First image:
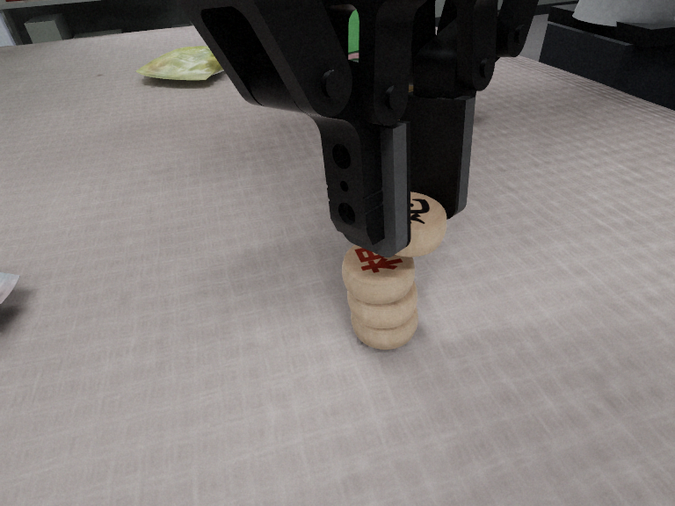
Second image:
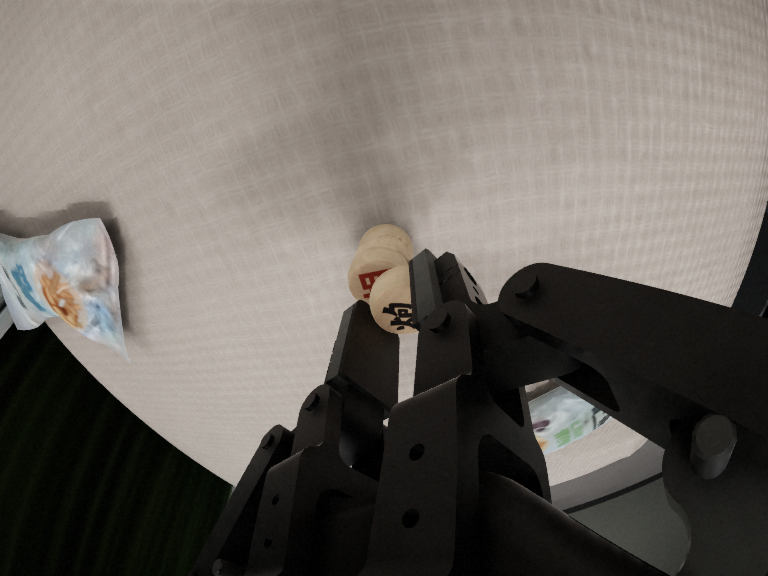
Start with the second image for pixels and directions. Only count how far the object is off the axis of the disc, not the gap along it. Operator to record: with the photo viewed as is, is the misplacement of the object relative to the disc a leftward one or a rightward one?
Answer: Rightward
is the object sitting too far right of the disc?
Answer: yes
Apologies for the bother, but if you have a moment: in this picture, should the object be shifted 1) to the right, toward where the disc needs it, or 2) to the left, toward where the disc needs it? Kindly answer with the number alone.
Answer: 2
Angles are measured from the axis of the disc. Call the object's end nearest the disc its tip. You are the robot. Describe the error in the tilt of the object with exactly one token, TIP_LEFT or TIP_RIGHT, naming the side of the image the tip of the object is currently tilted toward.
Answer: TIP_LEFT
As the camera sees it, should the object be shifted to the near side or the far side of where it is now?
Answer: the far side
